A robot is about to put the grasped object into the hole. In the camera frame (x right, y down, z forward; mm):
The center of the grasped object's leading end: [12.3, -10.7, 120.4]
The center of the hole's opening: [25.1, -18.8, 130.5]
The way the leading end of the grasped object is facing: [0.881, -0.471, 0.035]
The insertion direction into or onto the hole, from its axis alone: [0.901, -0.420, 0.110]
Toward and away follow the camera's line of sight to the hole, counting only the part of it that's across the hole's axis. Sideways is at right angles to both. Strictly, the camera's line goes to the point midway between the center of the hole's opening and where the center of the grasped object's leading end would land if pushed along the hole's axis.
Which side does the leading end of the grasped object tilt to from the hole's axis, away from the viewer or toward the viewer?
toward
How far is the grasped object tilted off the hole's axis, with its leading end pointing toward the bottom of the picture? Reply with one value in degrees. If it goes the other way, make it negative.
-3
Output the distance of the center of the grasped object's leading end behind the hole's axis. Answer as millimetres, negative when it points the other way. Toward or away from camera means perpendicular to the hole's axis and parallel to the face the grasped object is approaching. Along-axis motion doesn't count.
-8
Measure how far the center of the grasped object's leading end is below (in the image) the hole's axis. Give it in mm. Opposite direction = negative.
2
